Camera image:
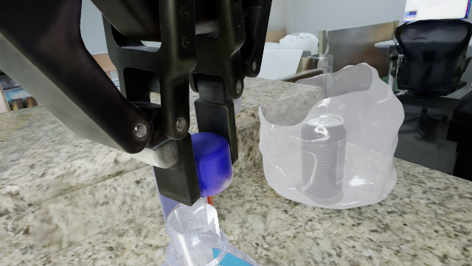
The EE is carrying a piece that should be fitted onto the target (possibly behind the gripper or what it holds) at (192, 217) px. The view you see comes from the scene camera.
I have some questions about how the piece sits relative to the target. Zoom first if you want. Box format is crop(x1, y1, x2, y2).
crop(90, 86, 270, 266)
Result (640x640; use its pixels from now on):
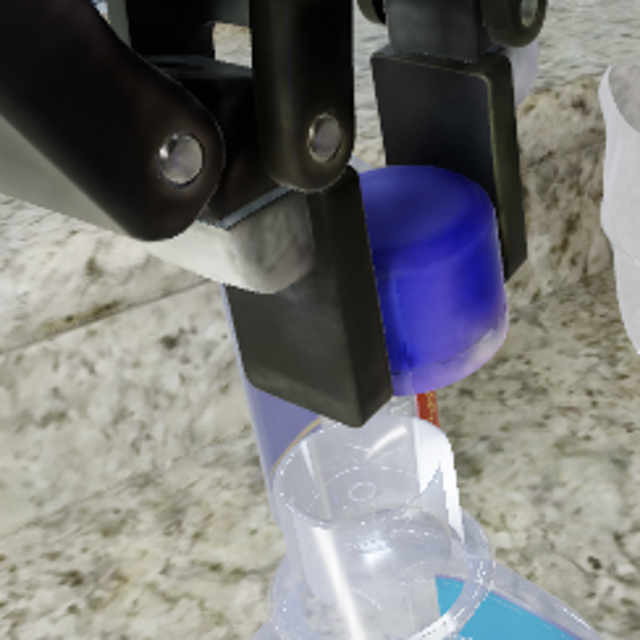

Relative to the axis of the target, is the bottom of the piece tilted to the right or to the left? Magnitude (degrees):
Right, 0.7°

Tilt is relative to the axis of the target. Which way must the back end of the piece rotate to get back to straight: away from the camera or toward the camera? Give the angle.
Away from the camera, 6.4°

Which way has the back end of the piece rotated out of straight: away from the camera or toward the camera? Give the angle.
Toward the camera, 6.4°

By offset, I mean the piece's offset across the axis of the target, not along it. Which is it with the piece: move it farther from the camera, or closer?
Move it closer to the camera, 14.0 mm.

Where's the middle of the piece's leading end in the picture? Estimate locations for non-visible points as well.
(408, 329)

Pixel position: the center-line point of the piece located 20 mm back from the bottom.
(389, 216)

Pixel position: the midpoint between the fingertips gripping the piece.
(399, 321)

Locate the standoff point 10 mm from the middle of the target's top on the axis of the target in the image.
(352, 407)

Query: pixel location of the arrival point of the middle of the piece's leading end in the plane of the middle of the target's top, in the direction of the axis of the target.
(418, 396)

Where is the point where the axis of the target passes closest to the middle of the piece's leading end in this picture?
(349, 393)

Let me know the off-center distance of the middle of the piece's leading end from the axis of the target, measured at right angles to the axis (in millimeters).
17.0 mm
